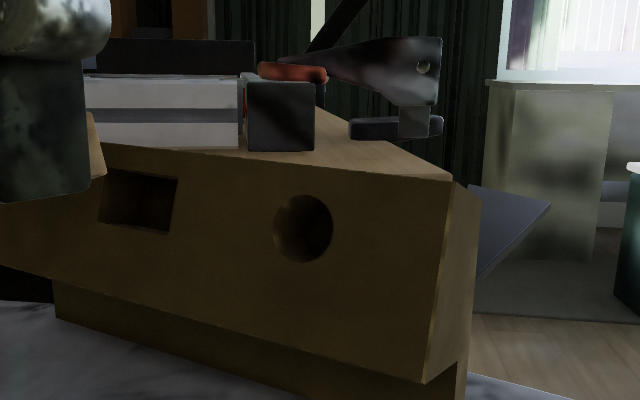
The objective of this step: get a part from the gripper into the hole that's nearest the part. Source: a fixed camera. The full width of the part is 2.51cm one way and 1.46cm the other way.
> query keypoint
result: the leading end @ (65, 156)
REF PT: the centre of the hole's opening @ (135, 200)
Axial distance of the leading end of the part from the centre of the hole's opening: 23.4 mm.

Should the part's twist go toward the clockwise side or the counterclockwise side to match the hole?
clockwise
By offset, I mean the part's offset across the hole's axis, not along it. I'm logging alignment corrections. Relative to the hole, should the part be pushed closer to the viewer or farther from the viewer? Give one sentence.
It should be pushed closer to the viewer.
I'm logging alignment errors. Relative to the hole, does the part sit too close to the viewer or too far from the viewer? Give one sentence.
It sits too far from the viewer.
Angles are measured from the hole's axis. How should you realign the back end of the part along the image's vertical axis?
Tilt it up
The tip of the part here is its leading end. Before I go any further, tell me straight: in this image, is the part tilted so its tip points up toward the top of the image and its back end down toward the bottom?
Yes
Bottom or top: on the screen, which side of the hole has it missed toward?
top
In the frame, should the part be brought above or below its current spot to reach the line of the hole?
Below
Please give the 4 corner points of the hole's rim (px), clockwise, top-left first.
(106, 166), (178, 176), (167, 236), (96, 221)
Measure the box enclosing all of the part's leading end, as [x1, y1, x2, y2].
[24, 111, 109, 197]
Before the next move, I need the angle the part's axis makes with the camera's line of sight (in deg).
51
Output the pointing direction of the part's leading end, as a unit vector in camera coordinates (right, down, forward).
[0.44, -0.13, 0.89]
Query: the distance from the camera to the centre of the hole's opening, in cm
15.8 cm
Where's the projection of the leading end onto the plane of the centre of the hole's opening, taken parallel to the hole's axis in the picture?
(136, 172)
